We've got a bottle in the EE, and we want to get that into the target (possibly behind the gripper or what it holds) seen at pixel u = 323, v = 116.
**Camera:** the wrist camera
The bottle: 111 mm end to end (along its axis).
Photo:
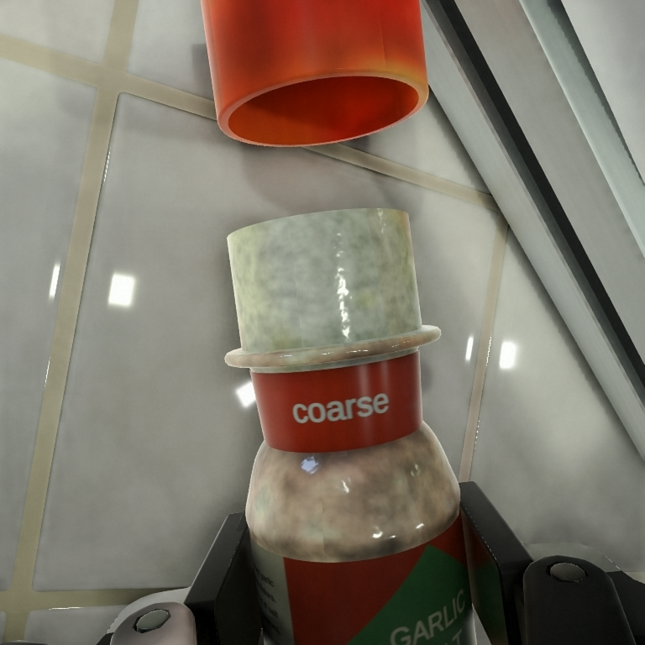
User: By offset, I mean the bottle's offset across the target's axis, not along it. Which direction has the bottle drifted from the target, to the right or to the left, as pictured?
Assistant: It has drifted to the left.
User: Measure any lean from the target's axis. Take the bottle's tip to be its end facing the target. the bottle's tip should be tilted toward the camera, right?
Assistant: yes
